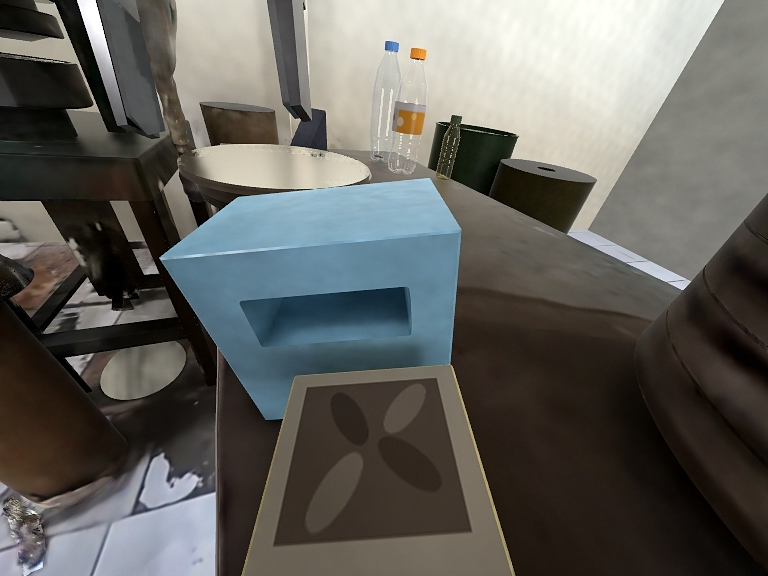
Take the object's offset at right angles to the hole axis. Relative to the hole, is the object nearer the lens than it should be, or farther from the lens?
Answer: Farther
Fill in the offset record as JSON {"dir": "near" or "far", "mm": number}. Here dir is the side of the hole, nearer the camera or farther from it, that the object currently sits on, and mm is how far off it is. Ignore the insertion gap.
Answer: {"dir": "far", "mm": 21}
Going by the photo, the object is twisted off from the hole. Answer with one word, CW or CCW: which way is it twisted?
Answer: CW
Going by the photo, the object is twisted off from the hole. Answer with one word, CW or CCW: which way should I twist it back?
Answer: CCW
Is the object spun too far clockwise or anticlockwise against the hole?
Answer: clockwise
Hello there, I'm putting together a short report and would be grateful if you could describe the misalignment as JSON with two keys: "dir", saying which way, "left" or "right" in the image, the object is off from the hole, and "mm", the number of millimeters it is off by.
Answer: {"dir": "right", "mm": 19}
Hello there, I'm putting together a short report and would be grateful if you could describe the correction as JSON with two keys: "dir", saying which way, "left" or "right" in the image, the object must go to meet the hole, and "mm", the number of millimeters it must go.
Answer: {"dir": "left", "mm": 19}
